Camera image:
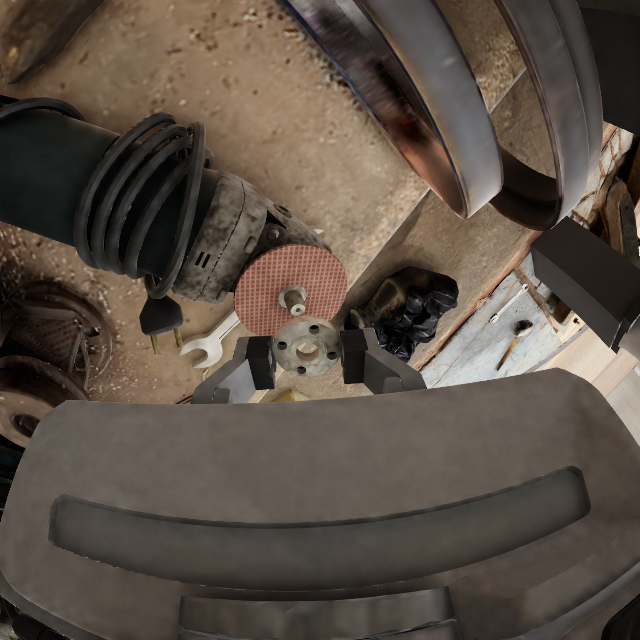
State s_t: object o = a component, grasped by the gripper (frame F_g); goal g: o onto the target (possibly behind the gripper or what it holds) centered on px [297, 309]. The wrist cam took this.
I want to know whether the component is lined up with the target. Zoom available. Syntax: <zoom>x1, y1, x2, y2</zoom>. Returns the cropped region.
<zoom>270, 280, 370, 380</zoom>
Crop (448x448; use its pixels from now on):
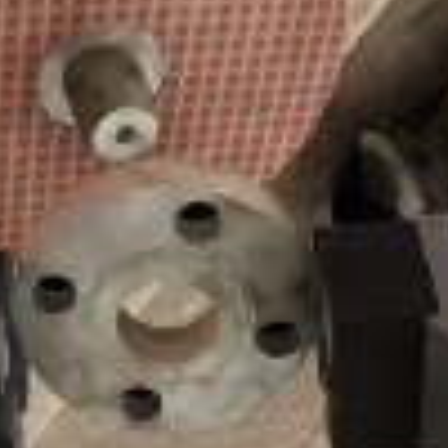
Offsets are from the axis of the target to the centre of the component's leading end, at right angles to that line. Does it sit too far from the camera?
No.
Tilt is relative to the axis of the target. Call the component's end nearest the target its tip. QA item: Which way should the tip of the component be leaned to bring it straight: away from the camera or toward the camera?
The tip should be leaned 15° toward the camera.
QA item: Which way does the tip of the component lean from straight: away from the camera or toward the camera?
The tip leans 15° away from the camera.
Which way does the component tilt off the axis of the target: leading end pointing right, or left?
Right
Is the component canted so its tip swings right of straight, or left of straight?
Right
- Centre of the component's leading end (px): (166, 288)
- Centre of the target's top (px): (125, 134)
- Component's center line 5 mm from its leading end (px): (167, 318)
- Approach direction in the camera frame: [-0.31, -0.64, 0.70]
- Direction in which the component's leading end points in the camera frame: [-0.04, -0.51, 0.86]
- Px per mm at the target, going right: 8.7
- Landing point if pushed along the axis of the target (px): (101, 124)
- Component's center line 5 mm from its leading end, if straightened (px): (181, 323)
